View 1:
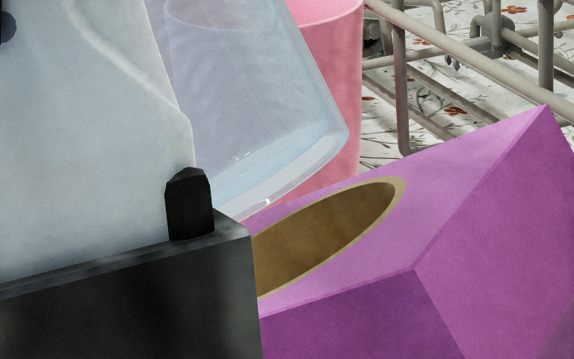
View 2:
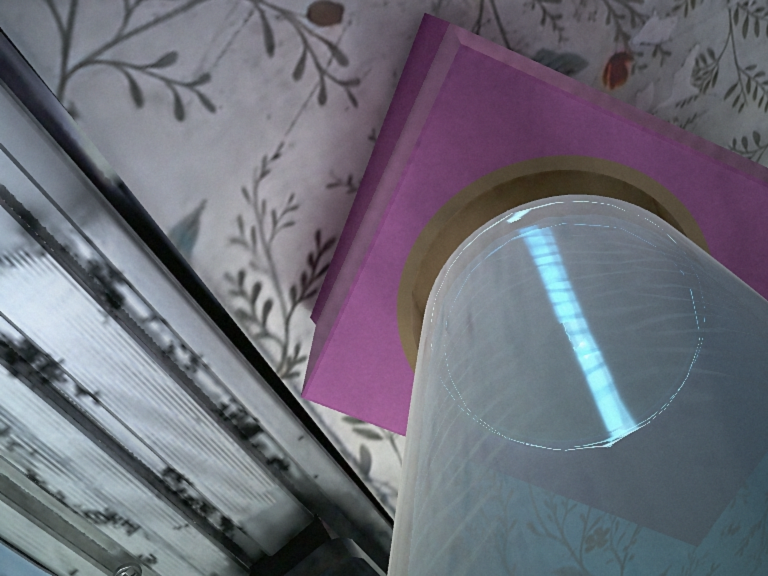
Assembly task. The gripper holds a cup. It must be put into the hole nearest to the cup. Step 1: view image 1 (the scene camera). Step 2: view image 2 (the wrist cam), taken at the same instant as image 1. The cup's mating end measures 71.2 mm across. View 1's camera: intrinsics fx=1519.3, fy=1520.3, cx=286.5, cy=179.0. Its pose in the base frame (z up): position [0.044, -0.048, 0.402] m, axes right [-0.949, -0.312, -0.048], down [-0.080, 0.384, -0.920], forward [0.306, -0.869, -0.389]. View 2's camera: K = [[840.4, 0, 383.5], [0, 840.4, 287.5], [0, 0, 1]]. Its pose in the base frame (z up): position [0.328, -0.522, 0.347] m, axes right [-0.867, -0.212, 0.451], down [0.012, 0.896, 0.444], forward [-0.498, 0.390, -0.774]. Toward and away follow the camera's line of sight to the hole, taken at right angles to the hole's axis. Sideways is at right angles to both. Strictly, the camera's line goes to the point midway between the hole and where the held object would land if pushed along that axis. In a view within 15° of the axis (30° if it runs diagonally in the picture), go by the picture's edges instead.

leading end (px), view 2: (566, 331)
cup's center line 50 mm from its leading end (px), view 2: (613, 452)
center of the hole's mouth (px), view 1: (289, 246)
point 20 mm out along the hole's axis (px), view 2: (569, 346)
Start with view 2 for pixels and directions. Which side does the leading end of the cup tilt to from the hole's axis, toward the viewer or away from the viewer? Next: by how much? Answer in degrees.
away, 1°
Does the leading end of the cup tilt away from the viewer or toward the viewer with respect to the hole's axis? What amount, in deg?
away, 1°
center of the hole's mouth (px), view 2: (554, 310)
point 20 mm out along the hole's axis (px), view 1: (256, 190)
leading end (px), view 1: (256, 190)
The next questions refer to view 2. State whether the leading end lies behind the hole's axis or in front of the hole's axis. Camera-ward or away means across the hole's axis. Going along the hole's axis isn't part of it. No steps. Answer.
in front
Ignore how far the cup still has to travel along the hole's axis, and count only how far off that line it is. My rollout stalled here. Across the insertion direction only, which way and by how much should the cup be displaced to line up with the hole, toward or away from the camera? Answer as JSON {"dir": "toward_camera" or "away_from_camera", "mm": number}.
{"dir": "away_from_camera", "mm": 3.5}
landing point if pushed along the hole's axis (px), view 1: (288, 243)
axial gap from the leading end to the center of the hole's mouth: 19.4 mm
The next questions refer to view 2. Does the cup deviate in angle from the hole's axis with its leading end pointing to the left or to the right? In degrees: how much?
0°
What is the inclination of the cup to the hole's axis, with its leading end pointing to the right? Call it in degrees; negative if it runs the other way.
0
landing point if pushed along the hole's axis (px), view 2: (552, 297)
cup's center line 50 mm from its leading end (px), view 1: (171, 48)
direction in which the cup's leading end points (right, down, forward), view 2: [0.03, -0.38, 0.92]
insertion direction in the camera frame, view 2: [0.02, -0.40, 0.92]
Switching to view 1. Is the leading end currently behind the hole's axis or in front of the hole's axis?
behind
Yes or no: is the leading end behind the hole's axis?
yes
